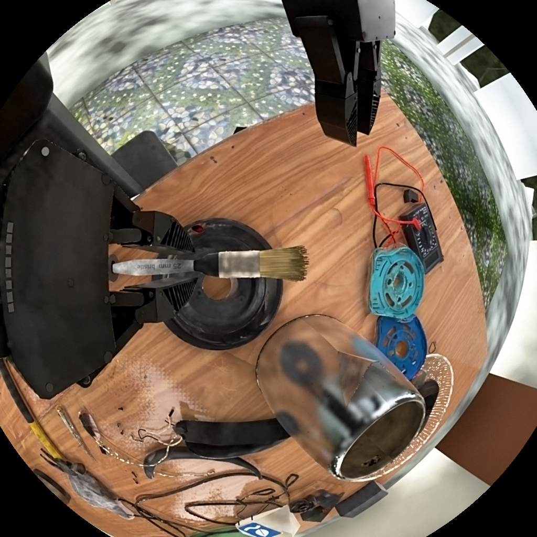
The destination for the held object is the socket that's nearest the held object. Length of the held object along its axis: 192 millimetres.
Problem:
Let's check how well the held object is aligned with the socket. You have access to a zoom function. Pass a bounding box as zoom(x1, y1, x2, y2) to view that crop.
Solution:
zoom(70, 210, 170, 310)
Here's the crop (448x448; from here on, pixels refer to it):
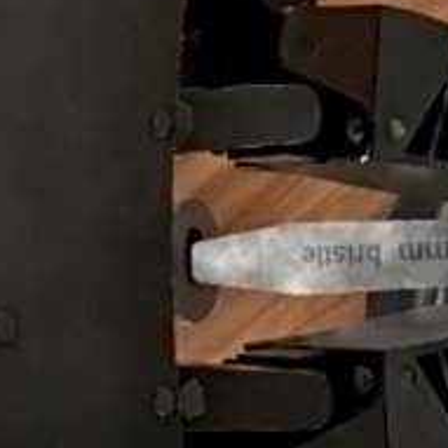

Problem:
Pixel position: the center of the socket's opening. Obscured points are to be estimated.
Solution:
(194, 260)

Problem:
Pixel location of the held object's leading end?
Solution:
(200, 261)

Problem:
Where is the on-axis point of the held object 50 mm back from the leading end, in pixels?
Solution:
(369, 256)

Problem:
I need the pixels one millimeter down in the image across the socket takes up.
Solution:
4.2

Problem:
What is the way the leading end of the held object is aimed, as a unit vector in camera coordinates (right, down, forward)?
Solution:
[-1.00, 0.02, 0.03]

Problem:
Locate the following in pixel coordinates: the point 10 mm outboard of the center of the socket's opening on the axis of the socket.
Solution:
(228, 259)

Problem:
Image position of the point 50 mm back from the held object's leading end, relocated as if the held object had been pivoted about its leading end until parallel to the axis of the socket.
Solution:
(392, 257)

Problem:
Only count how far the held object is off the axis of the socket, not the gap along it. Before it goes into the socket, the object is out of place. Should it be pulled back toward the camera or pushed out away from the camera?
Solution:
Pushed out

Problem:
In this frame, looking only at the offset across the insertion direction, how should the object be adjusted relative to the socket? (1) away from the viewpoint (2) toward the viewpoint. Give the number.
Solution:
1

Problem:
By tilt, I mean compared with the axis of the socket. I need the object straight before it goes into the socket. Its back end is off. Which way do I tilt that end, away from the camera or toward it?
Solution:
Away from the camera.

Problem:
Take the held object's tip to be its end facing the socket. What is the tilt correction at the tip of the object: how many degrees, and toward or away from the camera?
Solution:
14° toward the camera
